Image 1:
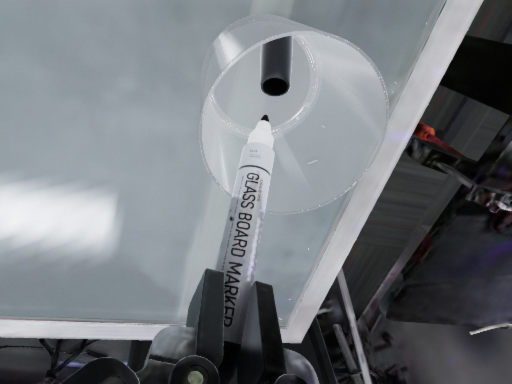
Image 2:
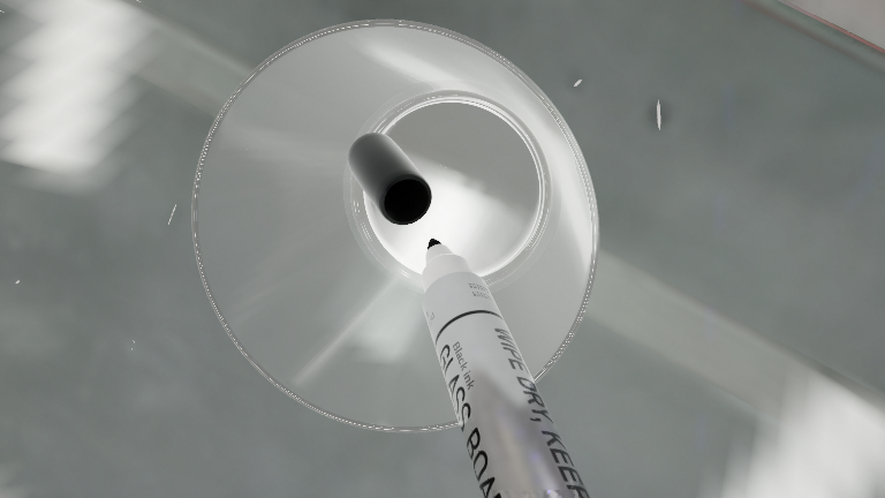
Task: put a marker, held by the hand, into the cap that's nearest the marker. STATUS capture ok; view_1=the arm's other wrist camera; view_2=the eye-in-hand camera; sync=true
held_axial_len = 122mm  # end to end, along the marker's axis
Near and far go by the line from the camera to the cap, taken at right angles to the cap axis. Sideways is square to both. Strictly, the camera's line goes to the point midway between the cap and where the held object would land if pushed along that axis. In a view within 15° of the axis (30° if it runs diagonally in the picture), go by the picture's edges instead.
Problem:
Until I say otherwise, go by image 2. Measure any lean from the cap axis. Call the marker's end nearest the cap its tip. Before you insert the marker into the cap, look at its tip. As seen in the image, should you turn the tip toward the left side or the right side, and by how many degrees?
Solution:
The left side, 9 degrees
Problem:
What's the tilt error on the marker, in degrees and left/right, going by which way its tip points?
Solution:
9° right
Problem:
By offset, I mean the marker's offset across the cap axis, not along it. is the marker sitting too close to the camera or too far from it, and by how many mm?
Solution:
too far from the camera, 5 mm
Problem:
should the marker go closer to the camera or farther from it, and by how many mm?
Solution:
closer to the camera, 5 mm
